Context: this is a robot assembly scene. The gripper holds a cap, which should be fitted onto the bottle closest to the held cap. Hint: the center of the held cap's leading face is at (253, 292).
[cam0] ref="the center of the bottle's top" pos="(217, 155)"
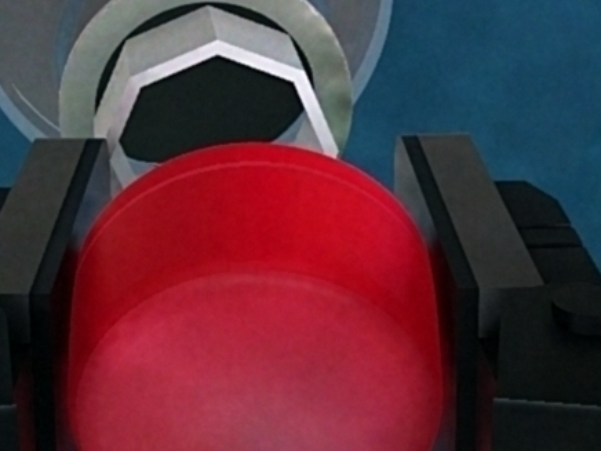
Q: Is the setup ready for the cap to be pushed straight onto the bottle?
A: Not yet. Tilt the cap's back end 8° right and 9° closer to the camera, pivoting on its leading end. Then push it straight on.
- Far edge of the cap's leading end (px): (288, 428)
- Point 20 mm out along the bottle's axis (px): (236, 238)
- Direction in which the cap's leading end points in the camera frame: [-0.01, -0.42, 0.91]
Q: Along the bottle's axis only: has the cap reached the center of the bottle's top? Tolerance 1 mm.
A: No
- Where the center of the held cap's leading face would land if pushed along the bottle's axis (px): (222, 157)
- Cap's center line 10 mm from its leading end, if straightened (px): (267, 350)
